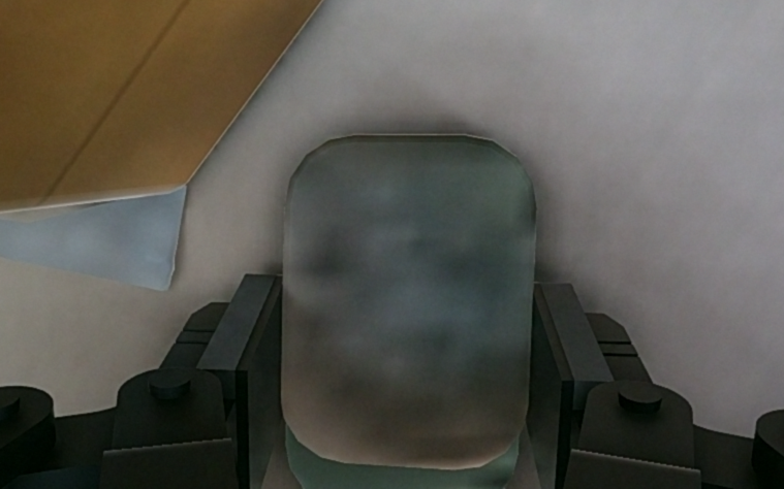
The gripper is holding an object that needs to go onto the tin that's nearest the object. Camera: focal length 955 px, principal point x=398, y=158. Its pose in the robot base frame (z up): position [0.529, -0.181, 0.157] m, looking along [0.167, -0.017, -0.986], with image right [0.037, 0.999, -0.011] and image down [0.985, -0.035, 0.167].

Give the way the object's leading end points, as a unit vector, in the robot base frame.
[0.06, 0.01, -1.00]
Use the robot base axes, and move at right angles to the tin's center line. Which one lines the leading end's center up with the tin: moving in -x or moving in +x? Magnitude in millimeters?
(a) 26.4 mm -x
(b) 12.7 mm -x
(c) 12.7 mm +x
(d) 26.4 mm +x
c
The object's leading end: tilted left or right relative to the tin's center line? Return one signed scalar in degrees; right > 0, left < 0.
1
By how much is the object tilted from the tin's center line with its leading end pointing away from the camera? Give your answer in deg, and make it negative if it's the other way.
3
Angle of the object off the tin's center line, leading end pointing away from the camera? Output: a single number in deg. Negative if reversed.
3
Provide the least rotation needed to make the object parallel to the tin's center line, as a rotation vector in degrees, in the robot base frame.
[-1, 3, 0]
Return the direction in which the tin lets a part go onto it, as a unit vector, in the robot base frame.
[0.00, 0.00, -1.00]
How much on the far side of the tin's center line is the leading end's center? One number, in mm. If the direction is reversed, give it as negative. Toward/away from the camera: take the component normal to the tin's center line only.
-12.8
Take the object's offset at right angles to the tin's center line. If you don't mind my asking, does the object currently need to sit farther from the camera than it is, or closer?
farther
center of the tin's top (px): x=403, y=365
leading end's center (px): x=406, y=299
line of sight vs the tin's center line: 22°
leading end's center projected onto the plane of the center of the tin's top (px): x=406, y=291
